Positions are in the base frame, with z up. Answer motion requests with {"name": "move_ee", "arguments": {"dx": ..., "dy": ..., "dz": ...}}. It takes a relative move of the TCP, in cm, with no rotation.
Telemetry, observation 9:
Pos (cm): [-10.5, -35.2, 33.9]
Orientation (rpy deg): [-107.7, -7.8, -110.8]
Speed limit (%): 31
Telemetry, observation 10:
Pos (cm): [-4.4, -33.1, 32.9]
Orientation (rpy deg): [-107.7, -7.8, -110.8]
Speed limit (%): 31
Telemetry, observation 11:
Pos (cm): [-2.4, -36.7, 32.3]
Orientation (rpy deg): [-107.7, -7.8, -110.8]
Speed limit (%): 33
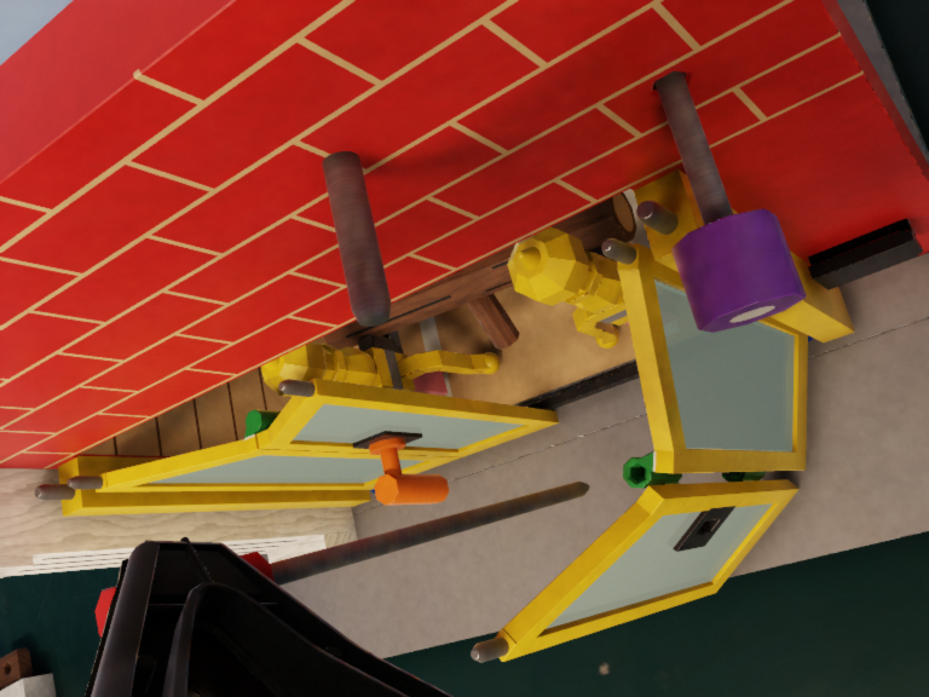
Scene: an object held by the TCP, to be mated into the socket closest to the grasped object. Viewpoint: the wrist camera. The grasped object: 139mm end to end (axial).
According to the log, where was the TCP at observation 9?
[-10.5, -35.2, 33.9]

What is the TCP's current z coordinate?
32.3 cm
